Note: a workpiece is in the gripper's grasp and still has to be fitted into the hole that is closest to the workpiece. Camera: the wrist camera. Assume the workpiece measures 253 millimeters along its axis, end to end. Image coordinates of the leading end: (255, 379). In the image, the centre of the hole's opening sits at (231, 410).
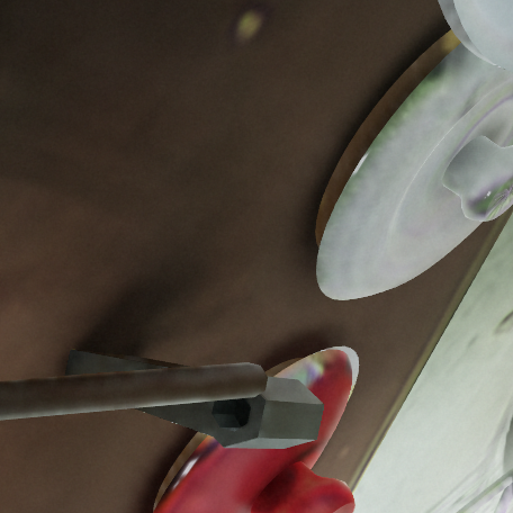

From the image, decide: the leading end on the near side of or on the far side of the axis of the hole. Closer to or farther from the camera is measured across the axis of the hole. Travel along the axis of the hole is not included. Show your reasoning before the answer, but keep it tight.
Leading end at (255, 379), hole at (231, 410)
Gap along the axis ≈ 1.3 mm
Pushed straight in, it lands at (257, 379)
Its miss has a component of 25.2 px to the near side
Scale that way ≈ 5.05 px/mm
Offset = 25.2 / 5.05 = 5.0 mm
Answer: Near side
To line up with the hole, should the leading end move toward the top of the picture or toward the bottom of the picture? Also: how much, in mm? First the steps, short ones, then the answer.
Leading end at (255, 379), hole at (231, 410)
Gap along the axis ≈ 1.3 mm
Pushed straight in, it lands at (257, 379)
Its miss has a component of 33.0 px toward the top of the picture
Scale that way ≈ 5.27 px/mm
Offset = 33.0 / 5.27 = 6.3 mm
Answer: 6.3 mm down
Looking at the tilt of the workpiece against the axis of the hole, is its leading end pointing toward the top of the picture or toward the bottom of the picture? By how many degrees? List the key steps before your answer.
Leading end at (255, 379)
50 mm back along its center line: (136, 390)
If it were straight, that would be at (132, 366)
The difference has a component of 23.5 px toward the bottom of the picture
At about 6.15 px/mm, that's 23.5 / 6.15 = 3.8 mm
Its tail end leans asin(3.8 / 50) = 4° that way, so its leading end points toward the top of the picture
Answer: 4 degrees up
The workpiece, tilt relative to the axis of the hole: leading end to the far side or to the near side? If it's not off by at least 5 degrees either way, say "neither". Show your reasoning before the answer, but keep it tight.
Leading end at (255, 379)
50 mm back along its center line: (136, 390)
If it were straight, that would be at (132, 366)
The difference has a component of 4.5 px to the near side
At about 5.61 px/mm, that's 4.5 / 5.61 = 0.8 mm
Its tail end leans asin(0.8 / 50) = 1° that way, so its leading end points to the far side
Answer: neither
